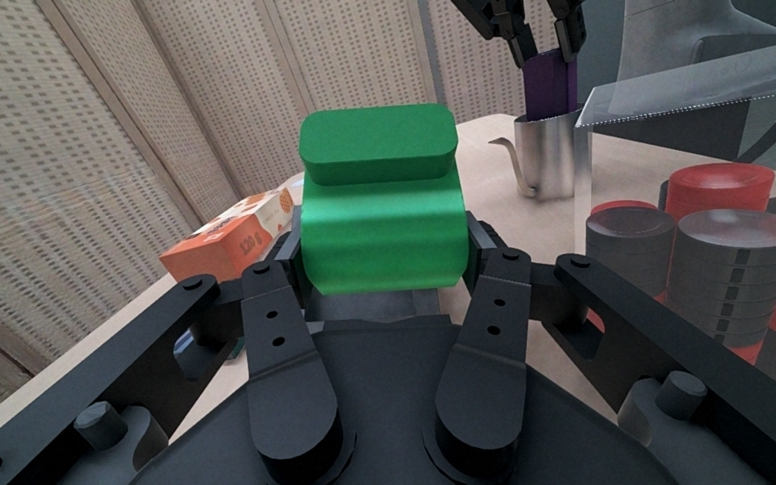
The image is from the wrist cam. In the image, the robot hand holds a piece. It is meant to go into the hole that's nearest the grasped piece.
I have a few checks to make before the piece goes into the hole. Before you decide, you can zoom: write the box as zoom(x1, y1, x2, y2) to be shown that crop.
zoom(270, 90, 570, 390)
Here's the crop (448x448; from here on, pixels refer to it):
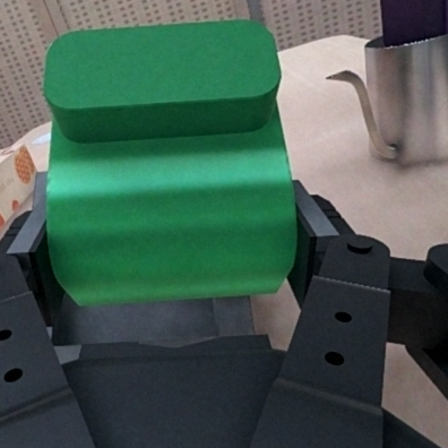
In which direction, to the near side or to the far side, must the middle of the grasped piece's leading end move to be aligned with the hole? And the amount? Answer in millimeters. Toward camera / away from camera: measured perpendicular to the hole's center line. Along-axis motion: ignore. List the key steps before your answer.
Leading end at (172, 211), hole at (134, 263)
Gap along the axis ≈ 36.1 mm
Pushed straight in, it lands at (174, 255)
Its miss has a component of 2.4 px to the far side
Scale that way ≈ 2.21 px/mm
Offset = 2.4 / 2.21 = 1.1 mm
Answer: 1.1 mm to the near side
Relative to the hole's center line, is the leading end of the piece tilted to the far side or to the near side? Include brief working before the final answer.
Leading end at (172, 211)
50 mm back along its center line: (163, 113)
If it were straight, that would be at (168, 104)
The difference has a component of 8.1 px to the near side
At about 3.16 px/mm, that's 8.1 / 3.16 = 2.6 mm
Its tail end leans asin(2.6 / 50) = 3° that way, so its leading end points to the far side
Answer: far side
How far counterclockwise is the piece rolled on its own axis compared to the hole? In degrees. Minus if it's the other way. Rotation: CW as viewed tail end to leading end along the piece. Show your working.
Across its leading end, its midline runs from (81, 217) to (263, 205)
Matched to the hole, that would run from (81, 217) to (263, 204)
So it's rolled about 0°
Answer: 0
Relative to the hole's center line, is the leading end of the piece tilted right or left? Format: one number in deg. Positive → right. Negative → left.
+2
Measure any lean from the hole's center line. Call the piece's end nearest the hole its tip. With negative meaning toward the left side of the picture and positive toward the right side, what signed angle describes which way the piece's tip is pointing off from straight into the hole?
+2°
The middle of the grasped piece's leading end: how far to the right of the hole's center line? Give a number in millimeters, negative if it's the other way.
+16.7
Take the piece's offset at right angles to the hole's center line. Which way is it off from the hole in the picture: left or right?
Right
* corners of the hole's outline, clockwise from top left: (61, 201), (204, 193), (219, 336), (50, 346)
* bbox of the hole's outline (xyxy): [50, 193, 219, 346]
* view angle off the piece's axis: 28 degrees
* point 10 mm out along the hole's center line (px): (131, 253)
